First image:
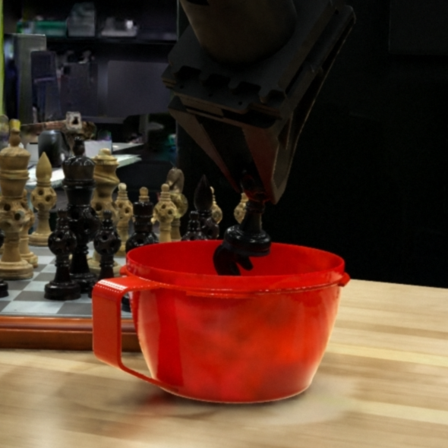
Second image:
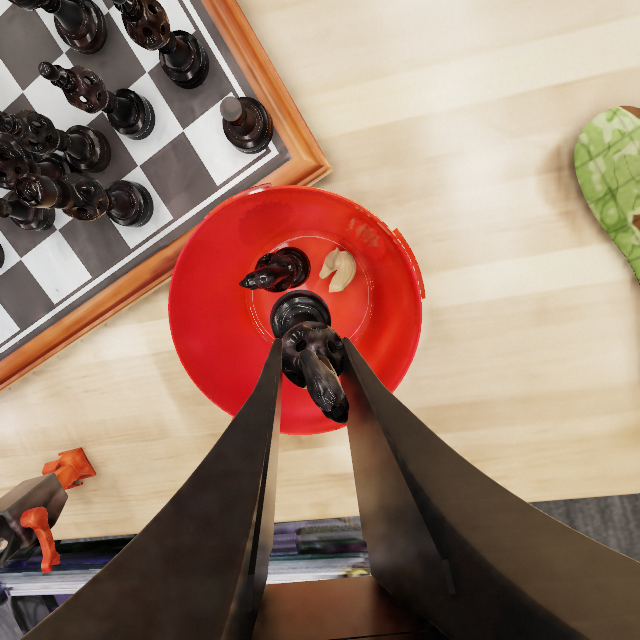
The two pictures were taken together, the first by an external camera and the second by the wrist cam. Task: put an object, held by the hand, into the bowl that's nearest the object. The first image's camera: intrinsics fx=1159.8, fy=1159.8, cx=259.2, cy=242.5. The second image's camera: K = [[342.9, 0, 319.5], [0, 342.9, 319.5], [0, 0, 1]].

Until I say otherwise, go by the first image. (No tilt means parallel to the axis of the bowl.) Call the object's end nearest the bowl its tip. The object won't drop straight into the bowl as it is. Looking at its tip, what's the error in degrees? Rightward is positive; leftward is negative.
-9°

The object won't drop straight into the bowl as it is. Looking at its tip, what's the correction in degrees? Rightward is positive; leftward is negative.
+9°

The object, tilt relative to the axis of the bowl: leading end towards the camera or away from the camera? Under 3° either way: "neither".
away

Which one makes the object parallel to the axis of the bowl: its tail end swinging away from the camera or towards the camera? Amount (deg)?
away, 11°

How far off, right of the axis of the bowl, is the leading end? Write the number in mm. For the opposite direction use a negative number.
6.4

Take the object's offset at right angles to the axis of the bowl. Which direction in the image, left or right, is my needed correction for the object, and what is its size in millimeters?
Left, 6.4 mm

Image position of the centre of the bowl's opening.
[235, 257]

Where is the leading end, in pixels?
[246, 247]

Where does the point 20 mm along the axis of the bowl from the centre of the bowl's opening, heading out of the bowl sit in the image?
[236, 225]

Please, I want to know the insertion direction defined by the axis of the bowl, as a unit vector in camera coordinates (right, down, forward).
[-0.03, 0.99, 0.16]

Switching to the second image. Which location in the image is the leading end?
[300, 319]

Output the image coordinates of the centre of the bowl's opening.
[290, 320]

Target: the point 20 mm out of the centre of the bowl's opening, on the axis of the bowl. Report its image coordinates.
[283, 330]

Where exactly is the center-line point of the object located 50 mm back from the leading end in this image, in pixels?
[312, 358]

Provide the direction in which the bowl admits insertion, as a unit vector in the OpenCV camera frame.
[0.09, -0.23, 0.97]

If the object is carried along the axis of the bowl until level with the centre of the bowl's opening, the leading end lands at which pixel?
[302, 316]

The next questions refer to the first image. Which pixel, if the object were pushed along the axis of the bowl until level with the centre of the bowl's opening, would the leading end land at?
[245, 257]
